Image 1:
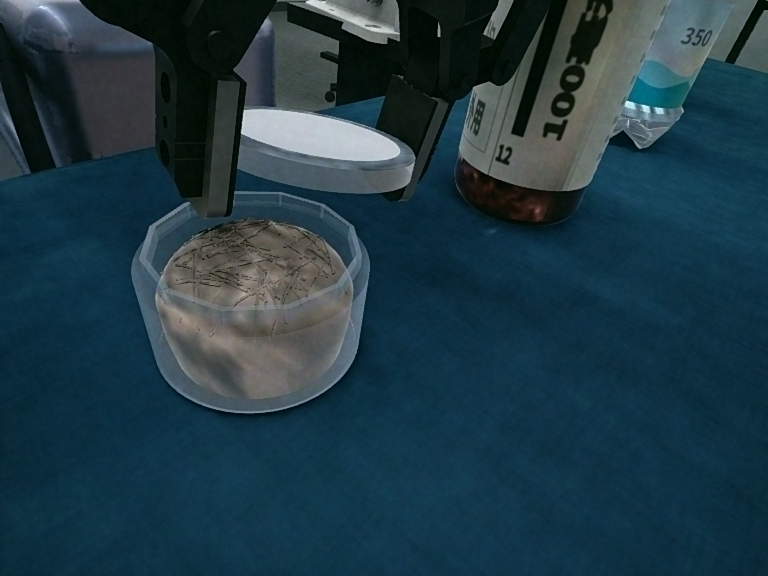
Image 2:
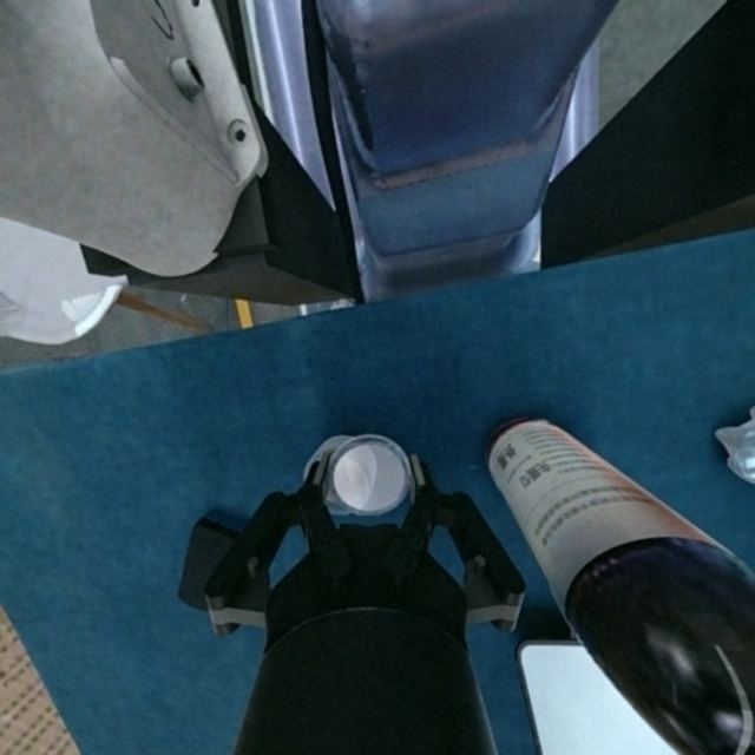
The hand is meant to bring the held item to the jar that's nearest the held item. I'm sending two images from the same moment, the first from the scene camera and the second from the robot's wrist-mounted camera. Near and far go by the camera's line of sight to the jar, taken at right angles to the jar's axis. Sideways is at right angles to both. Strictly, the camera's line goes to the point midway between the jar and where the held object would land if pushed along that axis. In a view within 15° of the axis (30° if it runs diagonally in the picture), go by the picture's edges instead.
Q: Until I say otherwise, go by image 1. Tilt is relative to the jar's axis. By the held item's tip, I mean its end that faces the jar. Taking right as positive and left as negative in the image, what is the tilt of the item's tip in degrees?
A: -6.1°

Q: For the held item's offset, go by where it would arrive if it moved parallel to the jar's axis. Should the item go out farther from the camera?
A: No

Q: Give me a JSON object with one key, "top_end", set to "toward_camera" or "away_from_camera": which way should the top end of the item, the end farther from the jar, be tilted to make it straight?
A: {"top_end": "toward_camera"}

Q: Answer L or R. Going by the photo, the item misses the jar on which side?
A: R
